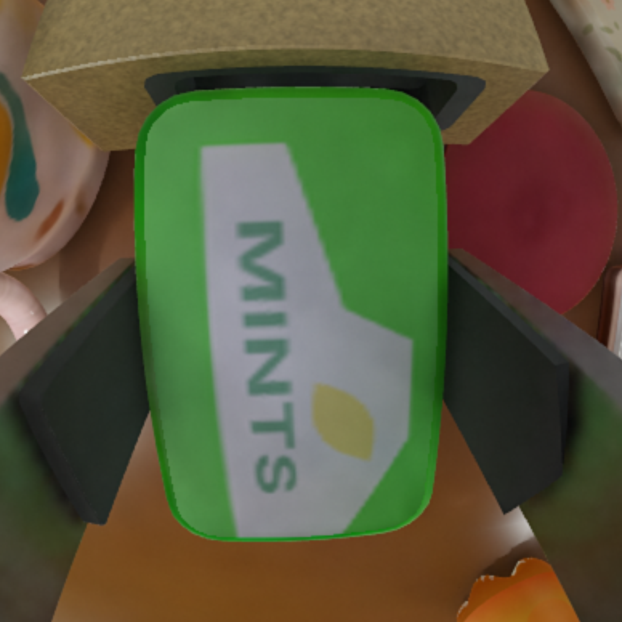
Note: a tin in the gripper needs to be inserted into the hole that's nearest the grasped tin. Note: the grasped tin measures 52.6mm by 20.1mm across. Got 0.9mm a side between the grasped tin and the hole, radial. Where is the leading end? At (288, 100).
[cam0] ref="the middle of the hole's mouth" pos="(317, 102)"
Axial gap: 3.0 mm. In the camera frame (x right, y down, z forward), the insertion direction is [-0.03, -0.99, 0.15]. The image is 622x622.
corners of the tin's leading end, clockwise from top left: (161, 88), (416, 85), (388, 116), (187, 119)
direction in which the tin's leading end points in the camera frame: [-0.02, -1.00, -0.02]
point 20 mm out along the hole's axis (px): (321, 196)
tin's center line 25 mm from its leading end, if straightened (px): (291, 234)
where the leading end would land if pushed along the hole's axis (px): (288, 86)
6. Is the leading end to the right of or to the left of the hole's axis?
left
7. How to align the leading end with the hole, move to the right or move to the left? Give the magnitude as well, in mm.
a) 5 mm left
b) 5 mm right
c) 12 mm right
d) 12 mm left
b
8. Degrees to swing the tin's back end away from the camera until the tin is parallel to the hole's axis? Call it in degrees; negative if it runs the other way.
-10
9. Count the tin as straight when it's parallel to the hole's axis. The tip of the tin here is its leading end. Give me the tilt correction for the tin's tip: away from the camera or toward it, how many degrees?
Away from the camera, 10°
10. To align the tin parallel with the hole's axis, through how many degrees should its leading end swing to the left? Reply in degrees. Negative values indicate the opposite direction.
0
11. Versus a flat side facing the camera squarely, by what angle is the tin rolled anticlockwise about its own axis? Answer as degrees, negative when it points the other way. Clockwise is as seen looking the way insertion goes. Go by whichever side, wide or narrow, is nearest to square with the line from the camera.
-1
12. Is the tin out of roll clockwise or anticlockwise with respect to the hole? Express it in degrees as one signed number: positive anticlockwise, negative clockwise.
0
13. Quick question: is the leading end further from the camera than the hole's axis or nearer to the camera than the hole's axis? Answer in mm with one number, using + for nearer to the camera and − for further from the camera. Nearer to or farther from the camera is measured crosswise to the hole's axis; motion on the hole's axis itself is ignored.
6
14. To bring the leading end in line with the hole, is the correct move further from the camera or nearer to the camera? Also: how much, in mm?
further, 6 mm
